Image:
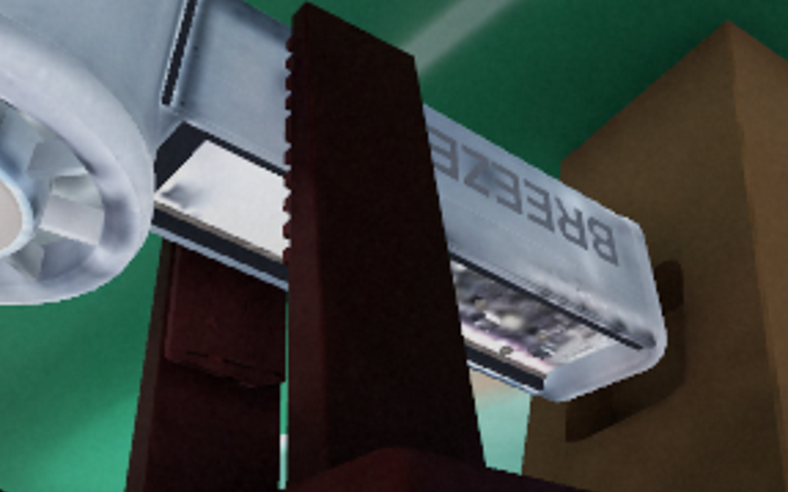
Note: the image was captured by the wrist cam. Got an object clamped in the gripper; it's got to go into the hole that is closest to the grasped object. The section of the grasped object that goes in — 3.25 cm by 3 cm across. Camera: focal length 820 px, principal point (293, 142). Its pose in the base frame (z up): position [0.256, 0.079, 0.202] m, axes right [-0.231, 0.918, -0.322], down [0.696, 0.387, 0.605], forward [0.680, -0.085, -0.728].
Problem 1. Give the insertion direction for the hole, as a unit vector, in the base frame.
[0.24, 0.97, 0.00]
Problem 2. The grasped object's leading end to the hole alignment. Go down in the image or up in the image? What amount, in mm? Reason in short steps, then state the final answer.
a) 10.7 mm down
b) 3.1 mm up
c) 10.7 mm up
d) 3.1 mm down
Leading end at (593, 311), hole at (623, 348)
Gap along the axis ≈ 9.1 mm
Pushed straight in, it lands at (629, 334)
Its miss has a component of 15.4 px up in the image
Scale that way ≈ 4.94 px/mm
Offset = 15.4 / 4.94 = 3.1 mm
Final answer: d
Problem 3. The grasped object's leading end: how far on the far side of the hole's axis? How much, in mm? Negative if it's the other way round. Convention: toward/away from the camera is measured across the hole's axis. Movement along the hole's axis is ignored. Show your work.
Leading end at (593, 311), hole at (623, 348)
Gap along the axis ≈ 9.1 mm
Pushed straight in, it lands at (629, 334)
Its miss has a component of 2.1 px away from the camera
Scale that way ≈ 2.73 px/mm
Offset = 2.1 / 2.73 = 0.8 mm
Final answer: 0.8
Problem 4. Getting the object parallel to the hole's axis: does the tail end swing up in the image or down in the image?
up
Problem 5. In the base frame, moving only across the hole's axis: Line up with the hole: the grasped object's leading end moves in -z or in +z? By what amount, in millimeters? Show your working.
Move down in the image ≈ 3.1 mm, along [0.72, -0.18, 0.67]
Move away from the camera ≈ -0.8 mm, along [0.65, -0.16, -0.74]
z: 3.1 × 0.67 + -0.8 × -0.74 = 2.7 mm
Final answer: +z, 2.7 mm
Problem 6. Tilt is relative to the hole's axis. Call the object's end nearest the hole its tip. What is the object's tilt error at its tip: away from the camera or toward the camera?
The tip is off by 18° away from the camera.
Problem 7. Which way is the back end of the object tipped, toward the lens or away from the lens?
Toward the lens
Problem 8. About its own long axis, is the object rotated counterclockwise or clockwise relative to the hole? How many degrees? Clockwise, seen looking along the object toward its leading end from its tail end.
clockwise, 1°
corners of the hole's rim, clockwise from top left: (575, 318), (681, 249), (686, 388), (563, 450)
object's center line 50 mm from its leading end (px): (401, 215)
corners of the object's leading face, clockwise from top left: (530, 272), (640, 212), (675, 361), (546, 410)
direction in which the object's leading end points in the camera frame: [0.83, 0.42, 0.37]
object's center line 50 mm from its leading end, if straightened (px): (389, 177)
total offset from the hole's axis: 3.2 mm
